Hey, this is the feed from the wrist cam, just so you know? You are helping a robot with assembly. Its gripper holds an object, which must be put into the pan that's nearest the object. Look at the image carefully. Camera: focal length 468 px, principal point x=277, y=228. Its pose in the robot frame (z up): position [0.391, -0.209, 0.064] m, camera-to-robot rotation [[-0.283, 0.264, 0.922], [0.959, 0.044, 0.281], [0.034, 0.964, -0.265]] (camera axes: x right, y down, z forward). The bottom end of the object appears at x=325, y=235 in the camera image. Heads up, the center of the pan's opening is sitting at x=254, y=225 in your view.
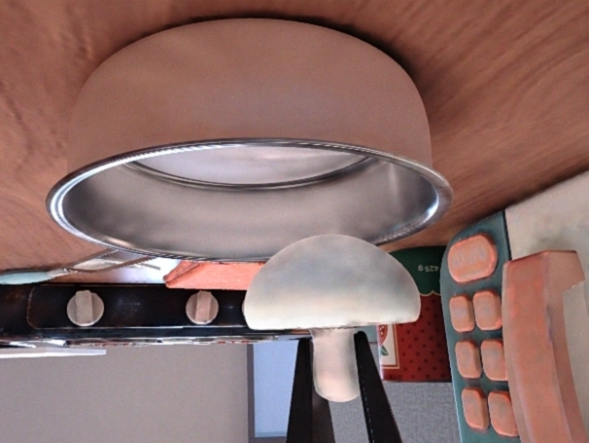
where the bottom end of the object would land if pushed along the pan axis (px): x=325, y=227
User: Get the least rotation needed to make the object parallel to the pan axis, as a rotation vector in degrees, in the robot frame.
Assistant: [2, -5, 0]
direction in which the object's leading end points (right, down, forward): [-0.05, -0.98, 0.18]
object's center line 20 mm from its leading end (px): x=330, y=310
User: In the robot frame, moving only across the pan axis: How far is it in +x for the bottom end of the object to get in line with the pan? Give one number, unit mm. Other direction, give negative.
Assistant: 1.6
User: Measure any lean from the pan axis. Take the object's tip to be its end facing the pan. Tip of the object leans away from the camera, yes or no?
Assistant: No
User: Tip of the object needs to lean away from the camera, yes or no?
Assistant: Yes
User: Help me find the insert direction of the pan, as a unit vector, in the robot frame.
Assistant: [0.00, 0.00, -1.00]
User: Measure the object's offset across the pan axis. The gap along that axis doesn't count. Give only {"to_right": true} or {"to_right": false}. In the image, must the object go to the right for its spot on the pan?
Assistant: {"to_right": false}
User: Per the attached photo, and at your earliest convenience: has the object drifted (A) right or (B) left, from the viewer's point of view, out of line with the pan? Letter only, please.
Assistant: A
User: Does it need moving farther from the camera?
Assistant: No.
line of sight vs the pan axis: 74 degrees
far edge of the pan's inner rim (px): x=265, y=260
